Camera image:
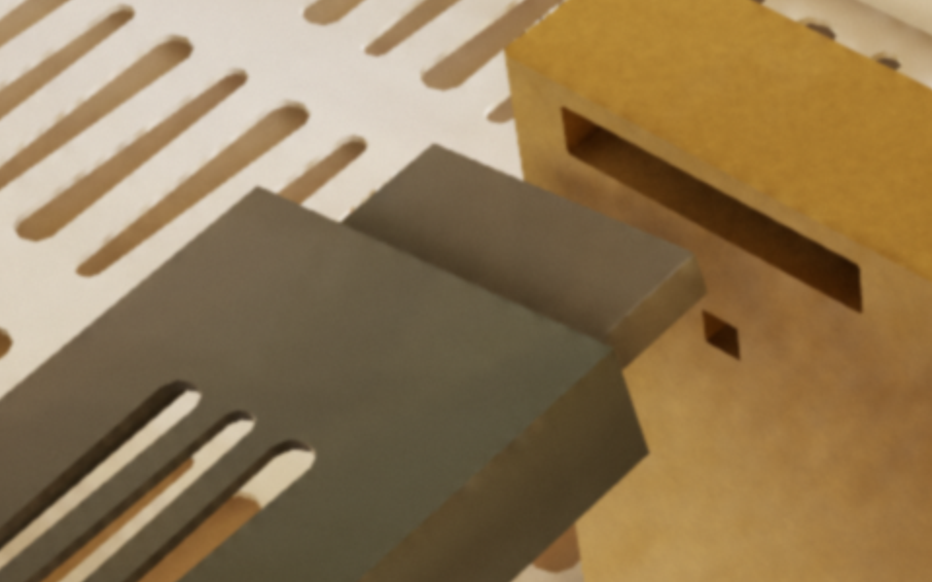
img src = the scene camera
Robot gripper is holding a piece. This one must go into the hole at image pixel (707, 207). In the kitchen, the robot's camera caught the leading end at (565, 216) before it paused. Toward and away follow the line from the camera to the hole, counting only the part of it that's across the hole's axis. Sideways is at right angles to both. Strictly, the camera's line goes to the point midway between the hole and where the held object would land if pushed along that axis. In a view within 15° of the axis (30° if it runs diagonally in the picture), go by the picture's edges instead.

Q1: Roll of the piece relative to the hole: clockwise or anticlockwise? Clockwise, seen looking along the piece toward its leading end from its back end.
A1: anticlockwise
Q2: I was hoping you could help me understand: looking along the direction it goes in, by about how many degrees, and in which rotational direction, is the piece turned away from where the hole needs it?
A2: 9° counterclockwise
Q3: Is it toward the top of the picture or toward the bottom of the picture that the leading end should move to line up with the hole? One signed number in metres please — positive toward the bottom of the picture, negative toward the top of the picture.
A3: 0.0085
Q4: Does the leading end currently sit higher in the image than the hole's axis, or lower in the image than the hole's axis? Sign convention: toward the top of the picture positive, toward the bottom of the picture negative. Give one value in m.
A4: 0.0085
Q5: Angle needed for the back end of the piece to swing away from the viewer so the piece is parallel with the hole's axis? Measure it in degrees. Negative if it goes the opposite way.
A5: -3
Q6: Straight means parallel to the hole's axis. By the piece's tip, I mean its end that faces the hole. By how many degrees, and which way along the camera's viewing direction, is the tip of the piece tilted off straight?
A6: 3° toward the camera
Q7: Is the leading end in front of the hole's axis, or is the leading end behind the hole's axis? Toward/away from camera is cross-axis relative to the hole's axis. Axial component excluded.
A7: behind
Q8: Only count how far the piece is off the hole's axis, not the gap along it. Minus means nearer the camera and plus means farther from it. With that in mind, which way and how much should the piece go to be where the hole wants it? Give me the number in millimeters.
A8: -8.5 mm
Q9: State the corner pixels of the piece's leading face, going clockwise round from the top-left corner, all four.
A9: (431, 141), (695, 253), (708, 295), (446, 182)
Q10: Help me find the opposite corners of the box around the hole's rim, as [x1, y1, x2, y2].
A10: [560, 104, 862, 315]
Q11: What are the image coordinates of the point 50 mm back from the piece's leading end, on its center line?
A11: (214, 523)
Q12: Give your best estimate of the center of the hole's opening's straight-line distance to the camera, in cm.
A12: 36.5 cm
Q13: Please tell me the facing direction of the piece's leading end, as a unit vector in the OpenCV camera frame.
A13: [0.70, -0.58, 0.42]
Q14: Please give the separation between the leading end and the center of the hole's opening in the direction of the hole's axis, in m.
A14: 0.0085 m
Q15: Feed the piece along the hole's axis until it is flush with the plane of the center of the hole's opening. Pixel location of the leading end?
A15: (621, 170)
